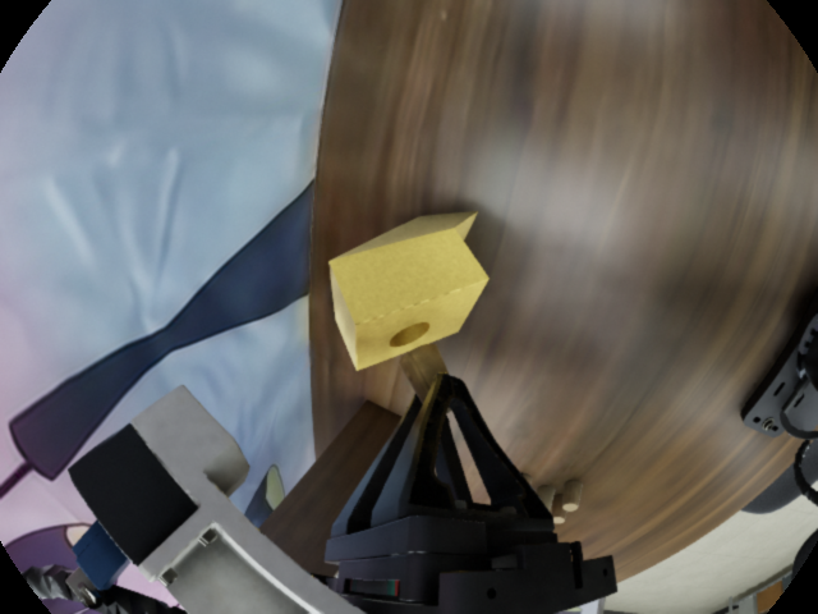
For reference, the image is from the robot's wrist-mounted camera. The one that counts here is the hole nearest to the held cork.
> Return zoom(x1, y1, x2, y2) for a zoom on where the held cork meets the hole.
zoom(340, 300, 470, 430)
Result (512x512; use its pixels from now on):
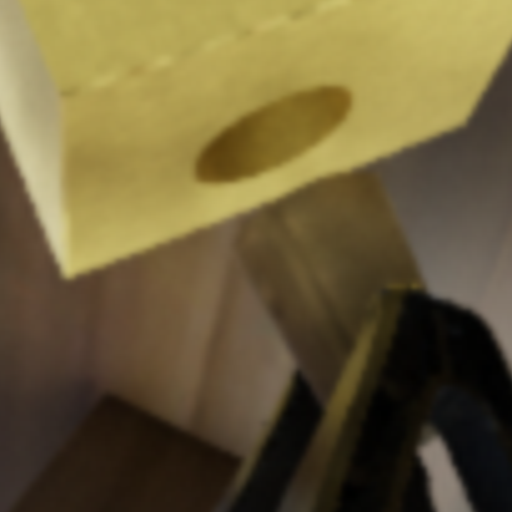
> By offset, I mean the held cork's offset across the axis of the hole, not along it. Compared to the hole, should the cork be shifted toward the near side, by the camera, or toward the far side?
Toward the far side, 6.3 mm.
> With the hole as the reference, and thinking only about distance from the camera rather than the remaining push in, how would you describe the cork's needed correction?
Further from the camera
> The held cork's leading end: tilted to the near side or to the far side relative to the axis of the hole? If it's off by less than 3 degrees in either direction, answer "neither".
far side
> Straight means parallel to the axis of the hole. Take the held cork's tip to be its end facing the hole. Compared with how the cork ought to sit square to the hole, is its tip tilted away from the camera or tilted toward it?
Away from the camera
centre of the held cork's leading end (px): (306, 216)
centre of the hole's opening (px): (274, 137)
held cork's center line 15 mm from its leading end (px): (359, 320)
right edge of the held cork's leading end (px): (381, 177)
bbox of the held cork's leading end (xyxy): [230, 168, 379, 261]
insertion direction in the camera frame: [-0.42, -0.81, 0.41]
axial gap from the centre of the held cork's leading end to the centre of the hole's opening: 13.5 mm
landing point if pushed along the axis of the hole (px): (260, 125)
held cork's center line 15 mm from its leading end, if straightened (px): (360, 323)
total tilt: 5 degrees
